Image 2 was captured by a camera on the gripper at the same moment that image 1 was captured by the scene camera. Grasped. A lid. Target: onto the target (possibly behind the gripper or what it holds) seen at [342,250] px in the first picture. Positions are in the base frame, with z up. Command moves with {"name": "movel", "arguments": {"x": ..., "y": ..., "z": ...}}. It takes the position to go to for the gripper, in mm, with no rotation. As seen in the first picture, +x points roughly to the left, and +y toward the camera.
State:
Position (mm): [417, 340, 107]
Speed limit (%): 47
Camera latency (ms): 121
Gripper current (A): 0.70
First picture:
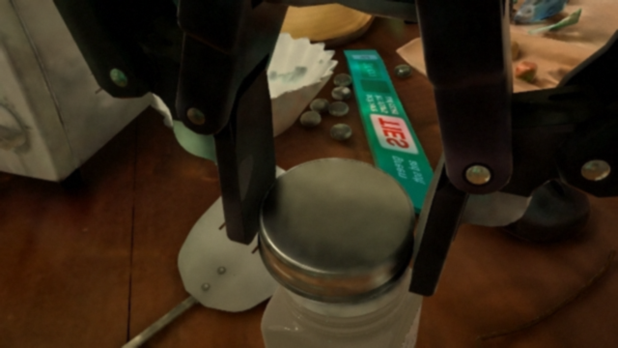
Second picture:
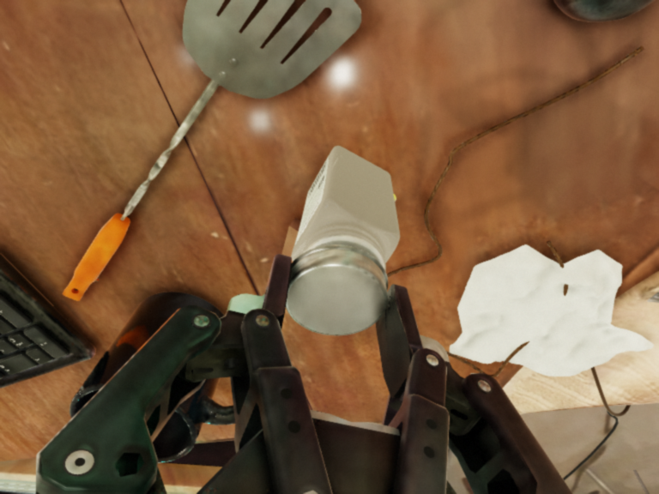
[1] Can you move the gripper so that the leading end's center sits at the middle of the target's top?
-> {"name": "movel", "arguments": {"x": 415, "y": 341, "z": 101}}
